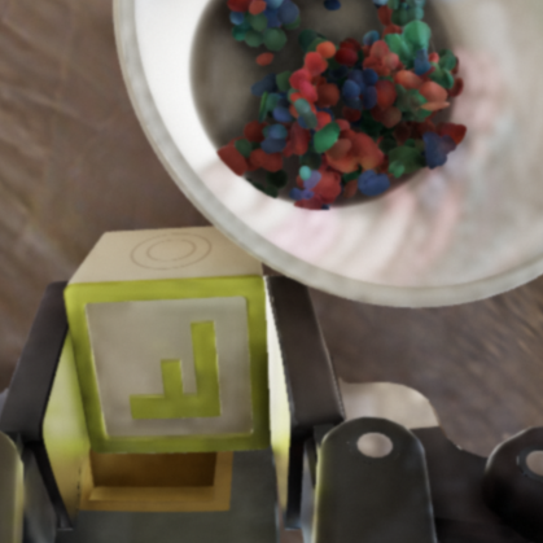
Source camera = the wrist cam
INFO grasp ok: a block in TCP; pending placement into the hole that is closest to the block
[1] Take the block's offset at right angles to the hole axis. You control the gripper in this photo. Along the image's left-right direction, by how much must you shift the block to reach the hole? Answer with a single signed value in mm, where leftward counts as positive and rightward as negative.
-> +9.6 mm
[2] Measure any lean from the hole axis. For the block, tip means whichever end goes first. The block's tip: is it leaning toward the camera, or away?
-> away
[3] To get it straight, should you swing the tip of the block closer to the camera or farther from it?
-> closer
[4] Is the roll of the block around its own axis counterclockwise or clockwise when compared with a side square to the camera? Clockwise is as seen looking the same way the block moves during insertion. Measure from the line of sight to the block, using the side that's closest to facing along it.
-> Clockwise
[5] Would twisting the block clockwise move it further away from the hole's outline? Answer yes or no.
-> No
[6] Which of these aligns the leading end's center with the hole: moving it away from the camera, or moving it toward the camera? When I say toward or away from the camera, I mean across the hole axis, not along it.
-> Away
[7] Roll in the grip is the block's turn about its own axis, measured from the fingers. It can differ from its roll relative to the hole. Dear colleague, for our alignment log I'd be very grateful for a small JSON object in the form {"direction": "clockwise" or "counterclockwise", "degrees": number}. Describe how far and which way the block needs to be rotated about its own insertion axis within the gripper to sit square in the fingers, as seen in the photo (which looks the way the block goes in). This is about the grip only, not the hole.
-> {"direction": "counterclockwise", "degrees": 3}
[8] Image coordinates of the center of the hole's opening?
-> (138, 455)
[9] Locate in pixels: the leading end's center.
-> (185, 404)
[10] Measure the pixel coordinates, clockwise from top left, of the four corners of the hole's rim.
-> (84, 419), (221, 417), (211, 501), (39, 497)
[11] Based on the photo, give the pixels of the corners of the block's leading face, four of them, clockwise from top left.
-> (120, 366), (261, 362), (271, 450), (91, 454)
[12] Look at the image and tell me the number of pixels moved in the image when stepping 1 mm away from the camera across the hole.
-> 2.5
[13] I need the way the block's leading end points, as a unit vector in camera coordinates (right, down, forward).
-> [0.07, 0.96, 0.28]
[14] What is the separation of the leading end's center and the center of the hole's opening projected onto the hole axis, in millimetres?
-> 11.4 mm
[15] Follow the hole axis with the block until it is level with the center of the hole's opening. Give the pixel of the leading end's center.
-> (190, 458)
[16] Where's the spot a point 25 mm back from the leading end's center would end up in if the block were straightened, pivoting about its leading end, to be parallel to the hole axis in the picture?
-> (175, 268)
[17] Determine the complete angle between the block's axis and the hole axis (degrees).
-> 6°
